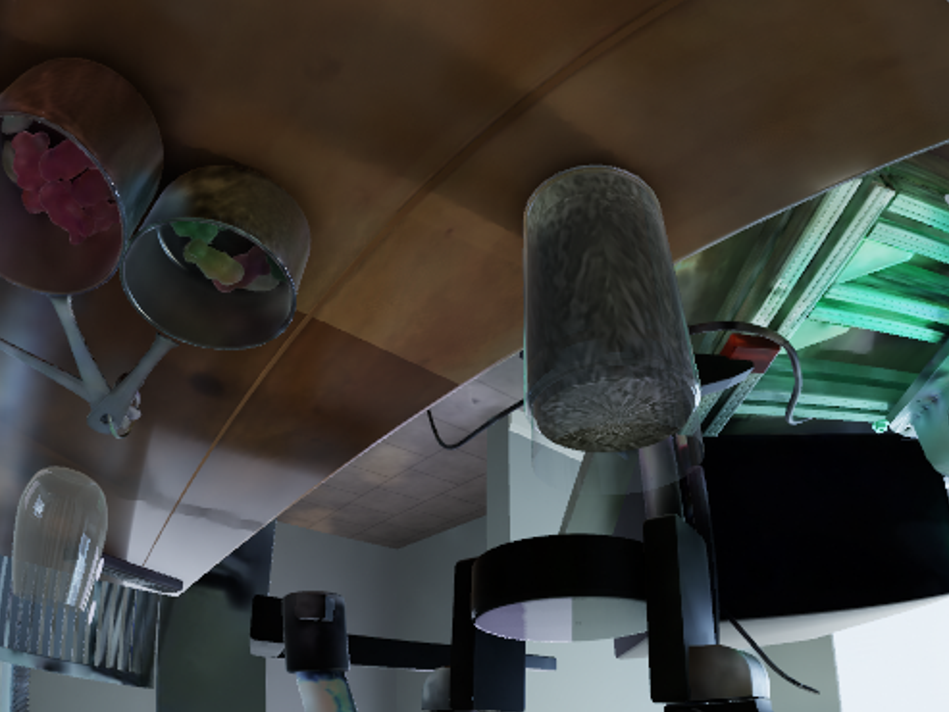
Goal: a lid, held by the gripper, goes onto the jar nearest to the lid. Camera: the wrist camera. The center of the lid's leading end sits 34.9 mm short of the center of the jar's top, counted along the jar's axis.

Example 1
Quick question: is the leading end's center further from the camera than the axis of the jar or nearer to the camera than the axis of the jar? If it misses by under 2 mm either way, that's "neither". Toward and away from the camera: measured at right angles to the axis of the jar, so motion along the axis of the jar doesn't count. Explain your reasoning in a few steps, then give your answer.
Leading end at [570, 570], jar at [614, 419]
Gap along the axis ≈ 34.9 mm
Pushed straight on, it lands at [562, 435]
Its miss has a component of 12.4 px further from the camera
Scale that way ≈ 1.91 px/mm
Offset = 12.4 / 1.91 = 6.5 mm
Final answer: Further
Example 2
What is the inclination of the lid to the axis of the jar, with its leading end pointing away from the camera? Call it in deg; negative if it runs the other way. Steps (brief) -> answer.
If it were straight, the lid would be seen about 77° from end-on
It's seen about 71° from end-on
Its rear end leans 77 - 71 = 6° nearer to the camera, so its leading end points further from the camera
Final answer: 6
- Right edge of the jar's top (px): [691, 414]
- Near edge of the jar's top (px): [615, 376]
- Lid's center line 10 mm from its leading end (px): [572, 613]
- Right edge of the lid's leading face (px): [668, 565]
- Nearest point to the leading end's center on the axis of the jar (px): [628, 559]
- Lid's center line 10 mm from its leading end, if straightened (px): [573, 613]
